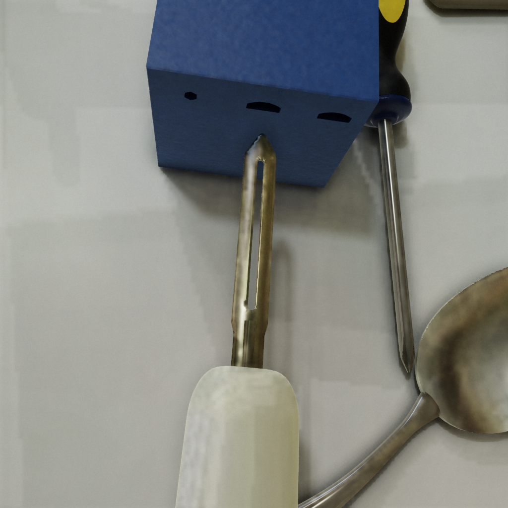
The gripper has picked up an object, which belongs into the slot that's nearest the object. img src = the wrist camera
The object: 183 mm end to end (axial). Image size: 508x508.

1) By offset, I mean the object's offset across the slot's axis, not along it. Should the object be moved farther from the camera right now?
No

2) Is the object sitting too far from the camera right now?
Yes
